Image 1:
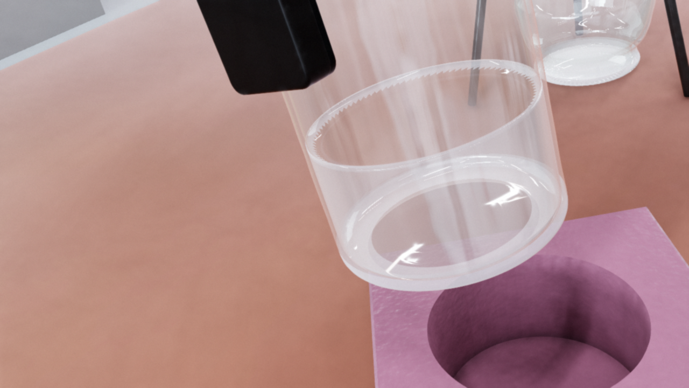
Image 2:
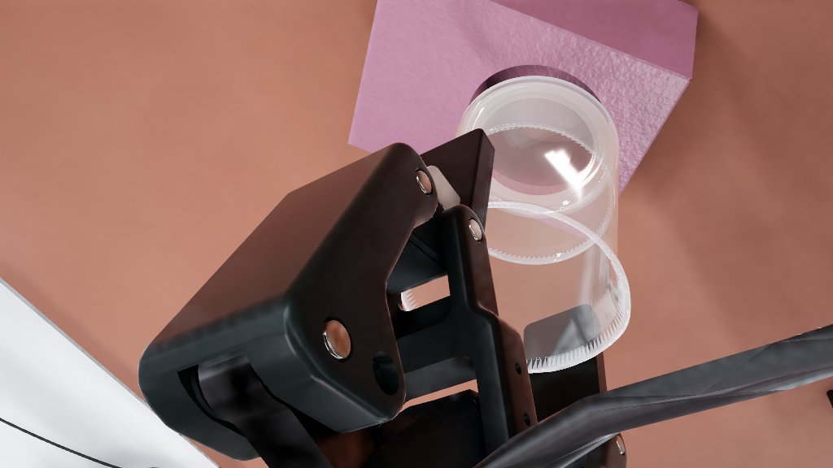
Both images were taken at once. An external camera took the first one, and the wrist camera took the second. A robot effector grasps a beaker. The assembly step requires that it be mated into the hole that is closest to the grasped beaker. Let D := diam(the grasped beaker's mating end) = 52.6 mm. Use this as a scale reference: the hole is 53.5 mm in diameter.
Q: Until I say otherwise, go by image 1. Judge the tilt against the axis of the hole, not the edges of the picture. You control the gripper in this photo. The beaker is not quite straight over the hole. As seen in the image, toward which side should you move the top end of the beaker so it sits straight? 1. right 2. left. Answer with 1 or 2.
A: 1
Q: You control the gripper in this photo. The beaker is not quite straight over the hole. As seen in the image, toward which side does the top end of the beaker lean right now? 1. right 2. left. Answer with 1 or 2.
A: 2
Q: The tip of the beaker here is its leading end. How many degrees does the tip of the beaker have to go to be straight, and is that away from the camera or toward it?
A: 3.8°, away from the camera
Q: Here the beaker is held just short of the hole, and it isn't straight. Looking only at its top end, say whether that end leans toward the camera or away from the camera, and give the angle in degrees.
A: Away from the camera, 3.8°
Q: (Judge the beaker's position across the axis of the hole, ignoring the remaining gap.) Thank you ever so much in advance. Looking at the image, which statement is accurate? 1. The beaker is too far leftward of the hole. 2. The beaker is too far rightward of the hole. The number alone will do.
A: 1
